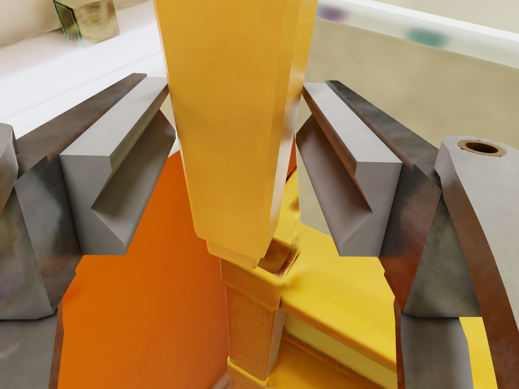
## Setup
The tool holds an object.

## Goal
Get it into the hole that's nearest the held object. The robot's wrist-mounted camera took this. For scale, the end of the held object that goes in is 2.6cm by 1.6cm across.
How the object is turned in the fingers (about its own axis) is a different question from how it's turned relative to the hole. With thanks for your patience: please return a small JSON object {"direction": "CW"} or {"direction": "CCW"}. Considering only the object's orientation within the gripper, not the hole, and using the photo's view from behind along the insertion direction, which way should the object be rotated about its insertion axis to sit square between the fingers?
{"direction": "CCW"}
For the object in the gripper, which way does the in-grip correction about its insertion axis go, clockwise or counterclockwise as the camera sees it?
counterclockwise
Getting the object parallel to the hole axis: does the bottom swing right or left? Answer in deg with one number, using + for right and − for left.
1
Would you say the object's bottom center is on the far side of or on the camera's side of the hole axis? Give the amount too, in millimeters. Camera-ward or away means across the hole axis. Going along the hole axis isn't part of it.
camera's side, 0.6 mm
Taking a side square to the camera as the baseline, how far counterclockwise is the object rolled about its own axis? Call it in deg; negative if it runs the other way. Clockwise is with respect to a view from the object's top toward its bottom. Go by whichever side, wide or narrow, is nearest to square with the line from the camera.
-23
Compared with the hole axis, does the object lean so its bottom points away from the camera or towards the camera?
away
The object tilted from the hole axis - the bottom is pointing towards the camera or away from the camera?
away
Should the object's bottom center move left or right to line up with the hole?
right
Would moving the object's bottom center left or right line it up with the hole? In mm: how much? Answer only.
right, 12.0 mm
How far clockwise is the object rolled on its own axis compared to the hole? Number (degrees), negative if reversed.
-9
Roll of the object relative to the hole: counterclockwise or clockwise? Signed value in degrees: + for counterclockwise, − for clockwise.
9
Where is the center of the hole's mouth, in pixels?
(260, 251)
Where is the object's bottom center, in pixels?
(236, 247)
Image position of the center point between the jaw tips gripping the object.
(236, 109)
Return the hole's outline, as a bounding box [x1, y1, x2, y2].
[228, 228, 291, 276]
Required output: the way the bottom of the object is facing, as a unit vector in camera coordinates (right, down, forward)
[-0.05, 0.58, 0.81]
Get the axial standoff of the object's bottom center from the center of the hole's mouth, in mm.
2.8 mm
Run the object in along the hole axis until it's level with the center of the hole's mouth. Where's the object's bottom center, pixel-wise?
(236, 251)
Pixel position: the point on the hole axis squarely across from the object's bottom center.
(260, 247)
